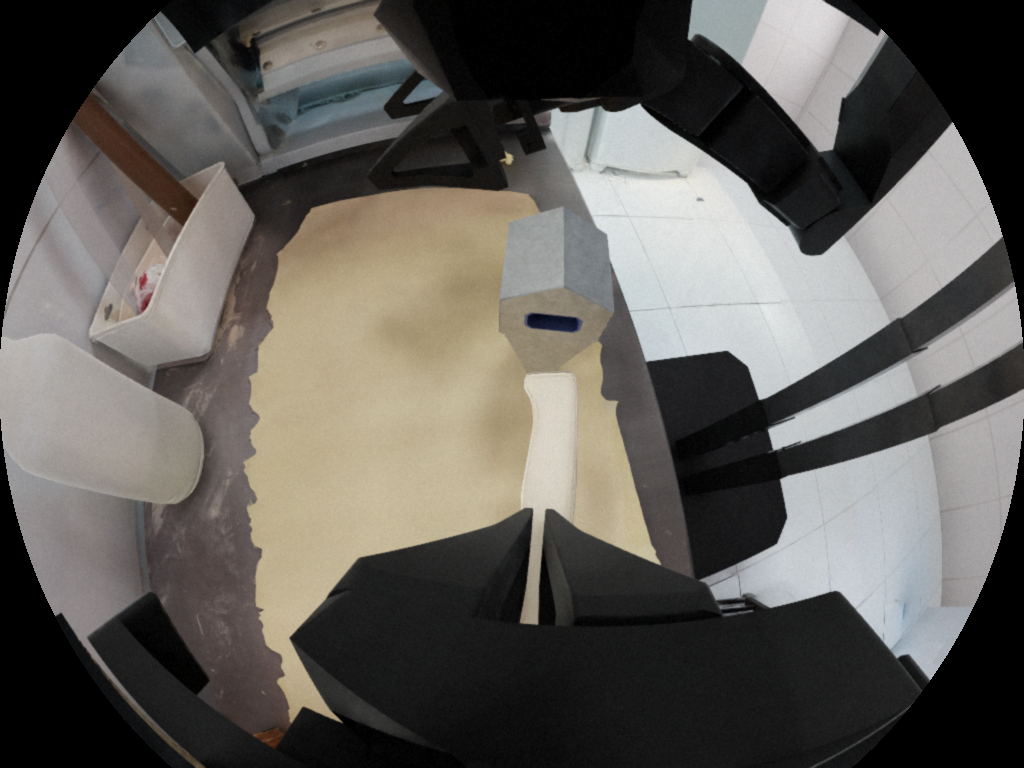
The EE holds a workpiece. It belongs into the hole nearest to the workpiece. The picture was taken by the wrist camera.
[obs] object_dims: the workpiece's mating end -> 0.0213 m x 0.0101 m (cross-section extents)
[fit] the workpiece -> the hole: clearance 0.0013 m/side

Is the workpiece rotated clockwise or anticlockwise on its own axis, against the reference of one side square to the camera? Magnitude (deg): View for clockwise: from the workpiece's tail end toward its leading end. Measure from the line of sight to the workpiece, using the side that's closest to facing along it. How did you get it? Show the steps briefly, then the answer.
Across its leading end, its midline runs from (528, 375) to (575, 373)
Square to the camera, that would run from (527, 373) to (575, 375)
So it's rolled about 10° anticlockwise
=> 10 degrees anticlockwise
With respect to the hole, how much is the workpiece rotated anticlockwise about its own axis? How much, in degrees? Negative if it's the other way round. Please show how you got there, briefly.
Across its leading end, its midline runs from (528, 375) to (575, 373)
Matched to the hole, that would run from (527, 372) to (575, 377)
So it's rolled about 18° anticlockwise
=> 18
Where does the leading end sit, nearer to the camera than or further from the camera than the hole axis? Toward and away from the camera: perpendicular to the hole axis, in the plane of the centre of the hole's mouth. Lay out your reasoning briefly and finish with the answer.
Leading end at (551, 374), hole at (553, 322)
Gap along the axis ≈ 26.5 mm
Pushed straight in, it lands at (553, 319)
Its miss has a component of 3.8 px nearer to the camera
Scale that way ≈ 1.15 px/mm
Offset = 3.8 / 1.15 = 3.3 mm
=> Nearer
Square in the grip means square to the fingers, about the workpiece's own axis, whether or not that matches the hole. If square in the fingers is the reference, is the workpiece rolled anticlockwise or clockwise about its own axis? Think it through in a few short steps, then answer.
Across its leading end, its midline runs from (528, 375) to (575, 373)
Square in the fingers, that would run from (527, 373) to (575, 376)
So it's rolled about 10° anticlockwise
=> Anticlockwise
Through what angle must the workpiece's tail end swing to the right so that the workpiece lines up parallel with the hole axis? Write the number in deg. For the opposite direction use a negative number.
0
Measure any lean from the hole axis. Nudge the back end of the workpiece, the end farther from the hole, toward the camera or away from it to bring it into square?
Away from it
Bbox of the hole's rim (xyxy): [527, 313, 579, 331]
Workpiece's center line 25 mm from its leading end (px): (548, 432)
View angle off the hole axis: 59 degrees
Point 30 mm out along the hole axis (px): (551, 385)
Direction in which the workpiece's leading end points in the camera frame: [0.09, -0.89, 0.45]
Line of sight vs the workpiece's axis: 61 degrees
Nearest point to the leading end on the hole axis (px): (551, 377)
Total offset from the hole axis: 3.3 mm
